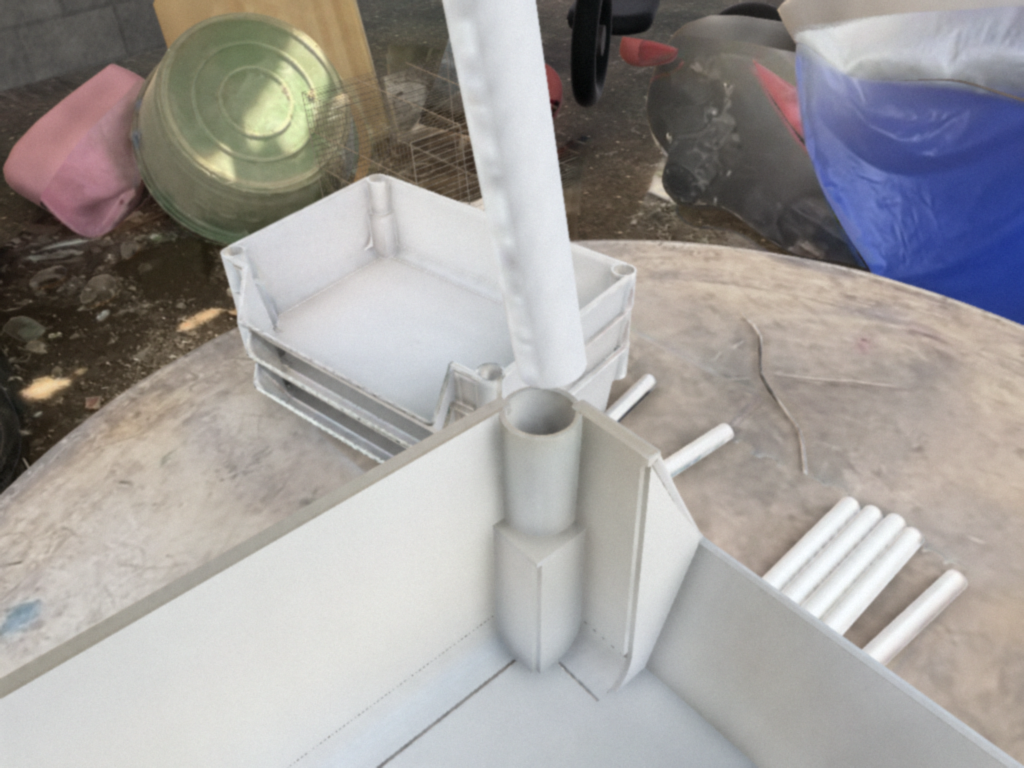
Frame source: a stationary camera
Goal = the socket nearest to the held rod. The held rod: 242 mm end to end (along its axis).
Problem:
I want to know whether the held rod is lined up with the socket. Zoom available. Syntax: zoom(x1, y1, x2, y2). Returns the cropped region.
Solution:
zoom(340, 130, 770, 560)
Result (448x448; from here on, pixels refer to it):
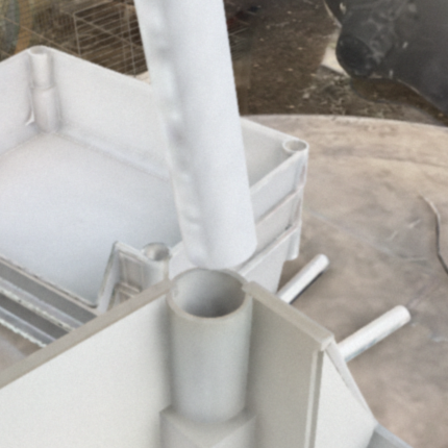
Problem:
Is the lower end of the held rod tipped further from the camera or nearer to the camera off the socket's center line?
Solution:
nearer
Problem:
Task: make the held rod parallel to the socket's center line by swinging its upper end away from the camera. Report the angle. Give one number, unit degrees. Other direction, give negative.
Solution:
-2
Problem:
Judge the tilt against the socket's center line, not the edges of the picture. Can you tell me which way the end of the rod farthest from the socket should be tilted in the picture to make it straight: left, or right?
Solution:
Right
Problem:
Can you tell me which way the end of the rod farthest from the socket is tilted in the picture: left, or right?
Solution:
Left
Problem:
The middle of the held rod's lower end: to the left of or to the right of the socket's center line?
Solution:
right
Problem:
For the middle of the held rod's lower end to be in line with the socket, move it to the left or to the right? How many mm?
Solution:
2.3 mm left
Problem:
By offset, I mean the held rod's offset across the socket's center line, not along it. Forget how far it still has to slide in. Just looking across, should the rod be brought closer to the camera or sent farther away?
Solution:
farther away
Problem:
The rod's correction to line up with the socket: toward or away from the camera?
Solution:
Away
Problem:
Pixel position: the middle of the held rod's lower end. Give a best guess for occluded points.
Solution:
x=221, y=248
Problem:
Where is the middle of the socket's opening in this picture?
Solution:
x=209, y=292
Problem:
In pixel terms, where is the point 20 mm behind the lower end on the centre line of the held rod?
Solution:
x=205, y=160
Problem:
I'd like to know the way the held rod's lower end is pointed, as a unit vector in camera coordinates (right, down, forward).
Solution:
[0.17, 0.80, 0.58]
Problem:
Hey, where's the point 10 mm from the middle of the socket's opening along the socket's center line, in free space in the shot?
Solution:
x=209, y=255
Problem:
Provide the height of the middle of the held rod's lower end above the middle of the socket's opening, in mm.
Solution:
13.2
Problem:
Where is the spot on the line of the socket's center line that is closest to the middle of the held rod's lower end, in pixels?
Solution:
x=209, y=242
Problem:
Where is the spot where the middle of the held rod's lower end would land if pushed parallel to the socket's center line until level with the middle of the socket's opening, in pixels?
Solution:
x=220, y=298
